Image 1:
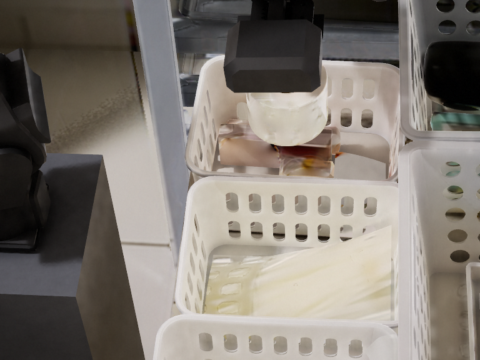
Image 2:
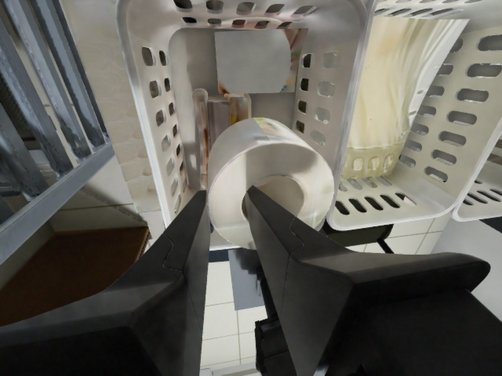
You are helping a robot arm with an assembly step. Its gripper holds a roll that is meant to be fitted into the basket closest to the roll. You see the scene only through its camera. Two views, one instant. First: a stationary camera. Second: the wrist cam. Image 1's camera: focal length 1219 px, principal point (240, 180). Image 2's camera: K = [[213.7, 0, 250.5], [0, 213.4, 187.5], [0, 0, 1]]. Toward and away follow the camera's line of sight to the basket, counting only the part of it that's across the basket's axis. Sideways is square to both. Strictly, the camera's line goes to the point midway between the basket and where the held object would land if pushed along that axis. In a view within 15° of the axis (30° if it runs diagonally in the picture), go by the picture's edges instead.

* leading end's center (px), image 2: (256, 166)
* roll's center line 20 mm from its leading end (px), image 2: (263, 181)
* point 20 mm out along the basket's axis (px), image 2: (257, 166)
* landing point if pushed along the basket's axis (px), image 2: (255, 164)
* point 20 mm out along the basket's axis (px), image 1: (297, 98)
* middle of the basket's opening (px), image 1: (298, 116)
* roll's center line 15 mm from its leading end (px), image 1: (287, 102)
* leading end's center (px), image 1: (287, 115)
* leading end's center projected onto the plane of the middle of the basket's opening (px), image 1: (288, 118)

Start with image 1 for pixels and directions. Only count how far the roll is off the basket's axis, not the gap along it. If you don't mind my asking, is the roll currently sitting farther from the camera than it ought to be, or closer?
closer

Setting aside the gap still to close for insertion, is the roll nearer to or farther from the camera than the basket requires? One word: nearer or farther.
nearer
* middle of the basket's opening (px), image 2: (251, 153)

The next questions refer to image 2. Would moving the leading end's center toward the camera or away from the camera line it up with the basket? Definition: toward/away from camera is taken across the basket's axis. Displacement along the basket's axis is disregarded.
toward

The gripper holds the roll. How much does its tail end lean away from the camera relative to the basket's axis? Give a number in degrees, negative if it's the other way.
+1
